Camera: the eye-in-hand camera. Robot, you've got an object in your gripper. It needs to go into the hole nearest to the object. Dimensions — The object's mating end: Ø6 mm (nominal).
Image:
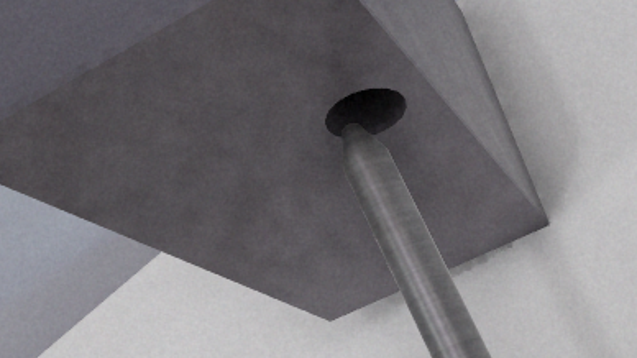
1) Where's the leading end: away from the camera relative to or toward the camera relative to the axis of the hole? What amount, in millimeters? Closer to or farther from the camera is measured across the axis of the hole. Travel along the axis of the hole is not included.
0 mm
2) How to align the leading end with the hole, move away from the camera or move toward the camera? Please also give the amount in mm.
0 mm
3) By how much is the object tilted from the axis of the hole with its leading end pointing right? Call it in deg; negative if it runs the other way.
-8.8
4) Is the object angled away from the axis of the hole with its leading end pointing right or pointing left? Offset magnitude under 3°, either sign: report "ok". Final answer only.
left
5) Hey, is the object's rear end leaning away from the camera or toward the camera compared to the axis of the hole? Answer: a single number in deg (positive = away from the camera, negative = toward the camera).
+9.8
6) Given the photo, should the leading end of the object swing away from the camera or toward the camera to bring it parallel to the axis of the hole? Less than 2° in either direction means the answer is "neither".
away
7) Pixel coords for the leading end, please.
(349, 126)
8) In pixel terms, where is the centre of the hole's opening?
(366, 114)
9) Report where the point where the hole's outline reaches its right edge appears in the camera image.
(406, 102)
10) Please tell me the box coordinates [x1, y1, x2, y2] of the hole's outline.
[325, 88, 406, 138]
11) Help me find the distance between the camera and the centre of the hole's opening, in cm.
10.0 cm
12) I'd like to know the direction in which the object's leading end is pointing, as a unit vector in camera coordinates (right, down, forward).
[-0.42, -0.84, 0.34]
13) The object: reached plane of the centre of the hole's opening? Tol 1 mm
yes
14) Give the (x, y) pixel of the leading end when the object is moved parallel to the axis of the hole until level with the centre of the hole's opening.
(347, 121)
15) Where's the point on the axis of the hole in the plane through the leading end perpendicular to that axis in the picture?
(367, 119)
